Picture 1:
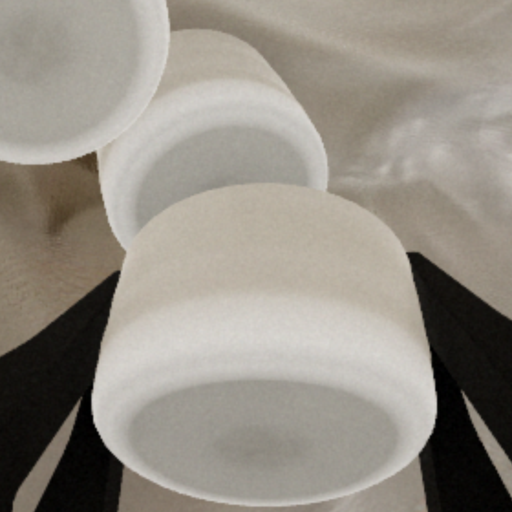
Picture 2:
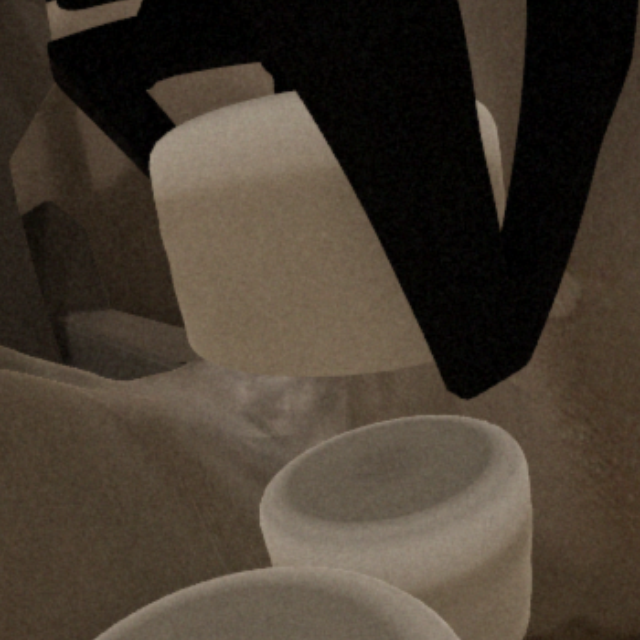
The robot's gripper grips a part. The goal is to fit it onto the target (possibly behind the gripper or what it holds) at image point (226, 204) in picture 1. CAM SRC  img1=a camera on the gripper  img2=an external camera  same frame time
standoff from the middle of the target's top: 30.1 mm
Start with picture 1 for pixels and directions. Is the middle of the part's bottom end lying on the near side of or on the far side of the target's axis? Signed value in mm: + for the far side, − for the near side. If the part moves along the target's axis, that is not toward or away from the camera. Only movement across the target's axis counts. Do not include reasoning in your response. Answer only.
-0.7
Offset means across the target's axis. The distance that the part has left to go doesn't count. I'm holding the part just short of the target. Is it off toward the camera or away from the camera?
It's off toward the camera.
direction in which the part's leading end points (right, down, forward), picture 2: [0.17, 0.83, 0.54]
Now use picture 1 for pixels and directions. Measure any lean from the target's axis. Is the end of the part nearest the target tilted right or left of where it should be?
right
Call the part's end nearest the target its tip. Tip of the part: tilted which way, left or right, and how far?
18° to the right
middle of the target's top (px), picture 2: [385, 459]
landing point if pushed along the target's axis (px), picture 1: [223, 203]
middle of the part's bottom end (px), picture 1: [266, 298]
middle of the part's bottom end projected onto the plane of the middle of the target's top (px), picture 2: [385, 461]
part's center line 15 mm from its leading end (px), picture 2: [333, 215]
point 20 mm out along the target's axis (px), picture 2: [360, 357]
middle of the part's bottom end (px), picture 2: [343, 302]
